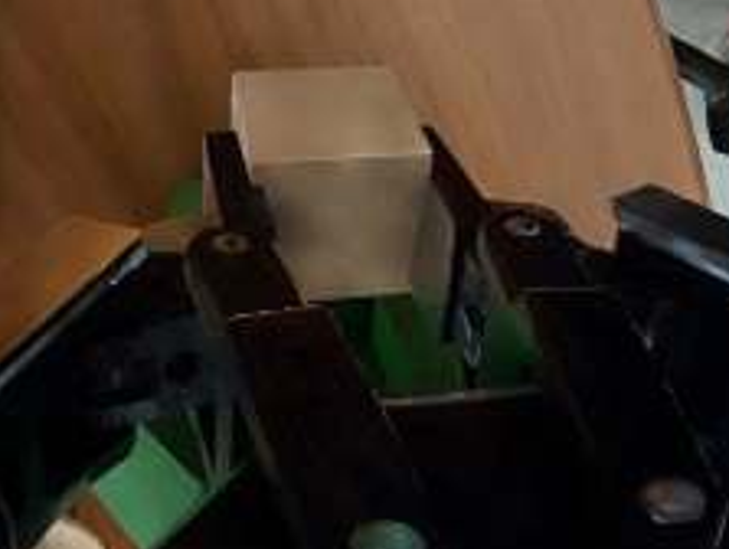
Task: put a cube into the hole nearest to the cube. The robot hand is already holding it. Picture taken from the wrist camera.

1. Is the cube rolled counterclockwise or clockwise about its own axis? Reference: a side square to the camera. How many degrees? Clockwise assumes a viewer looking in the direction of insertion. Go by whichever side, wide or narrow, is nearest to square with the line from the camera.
counterclockwise, 13°
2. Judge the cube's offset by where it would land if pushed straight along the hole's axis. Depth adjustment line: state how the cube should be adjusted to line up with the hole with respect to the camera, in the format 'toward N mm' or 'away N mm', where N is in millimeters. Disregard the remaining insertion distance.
toward 8 mm
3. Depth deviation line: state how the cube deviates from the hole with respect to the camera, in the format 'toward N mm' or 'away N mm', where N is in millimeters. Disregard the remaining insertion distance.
away 8 mm
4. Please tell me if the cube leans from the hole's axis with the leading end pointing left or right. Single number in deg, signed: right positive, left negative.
-1
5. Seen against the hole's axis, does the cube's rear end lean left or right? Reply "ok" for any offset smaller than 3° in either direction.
ok
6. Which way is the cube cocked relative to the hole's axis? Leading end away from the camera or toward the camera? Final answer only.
away
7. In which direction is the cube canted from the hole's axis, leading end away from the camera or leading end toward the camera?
away
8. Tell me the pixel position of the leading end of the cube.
(315, 247)
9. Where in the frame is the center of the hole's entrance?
(307, 340)
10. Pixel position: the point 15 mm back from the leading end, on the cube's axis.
(321, 177)
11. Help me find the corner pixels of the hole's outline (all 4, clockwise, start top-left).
(209, 294), (376, 287), (420, 390), (223, 401)
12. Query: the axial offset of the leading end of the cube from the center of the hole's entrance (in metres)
0.015 m
